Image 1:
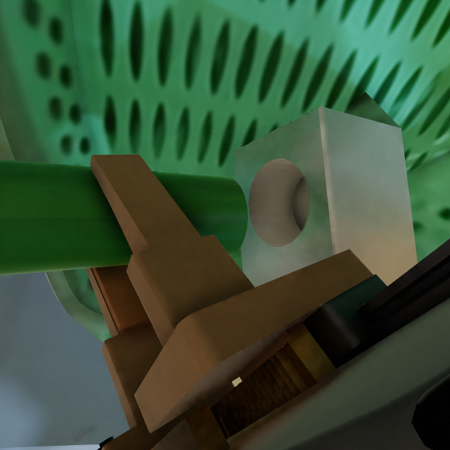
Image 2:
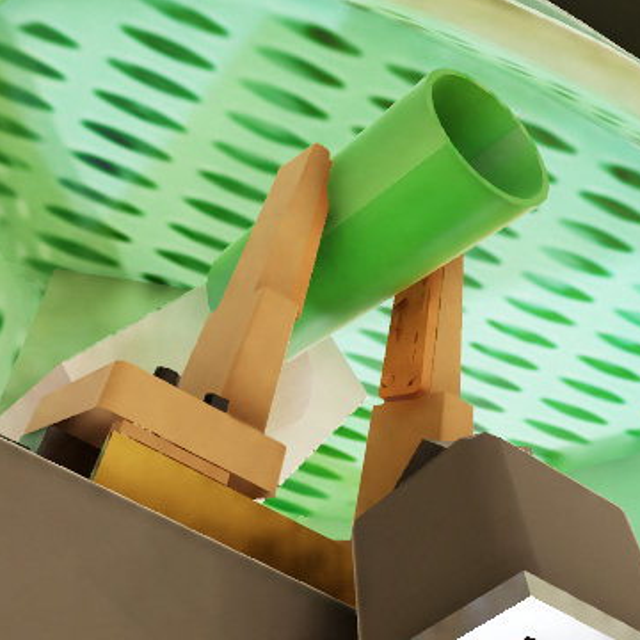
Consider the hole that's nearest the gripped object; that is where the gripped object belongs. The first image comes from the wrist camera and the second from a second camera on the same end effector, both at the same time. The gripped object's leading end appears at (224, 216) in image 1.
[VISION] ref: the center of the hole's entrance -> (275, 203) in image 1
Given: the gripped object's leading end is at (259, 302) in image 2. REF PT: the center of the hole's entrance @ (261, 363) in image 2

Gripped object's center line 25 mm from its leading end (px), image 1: (162, 217)
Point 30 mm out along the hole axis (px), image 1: (206, 202)
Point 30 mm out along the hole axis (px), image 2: (333, 319)
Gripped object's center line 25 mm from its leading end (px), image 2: (320, 257)
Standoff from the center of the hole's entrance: 15.2 mm
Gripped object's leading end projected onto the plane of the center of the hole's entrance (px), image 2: (226, 325)
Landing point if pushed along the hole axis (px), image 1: (255, 216)

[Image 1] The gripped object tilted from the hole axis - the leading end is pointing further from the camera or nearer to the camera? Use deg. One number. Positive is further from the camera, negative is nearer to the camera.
-1

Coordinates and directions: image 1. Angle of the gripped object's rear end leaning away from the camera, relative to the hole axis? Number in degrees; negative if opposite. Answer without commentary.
1

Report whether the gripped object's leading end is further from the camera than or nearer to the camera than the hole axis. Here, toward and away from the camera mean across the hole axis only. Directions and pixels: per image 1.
Further

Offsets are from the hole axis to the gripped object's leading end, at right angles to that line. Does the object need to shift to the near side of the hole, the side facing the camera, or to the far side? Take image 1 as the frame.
near

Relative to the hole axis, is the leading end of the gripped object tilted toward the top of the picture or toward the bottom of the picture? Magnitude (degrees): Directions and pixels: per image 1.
1° down
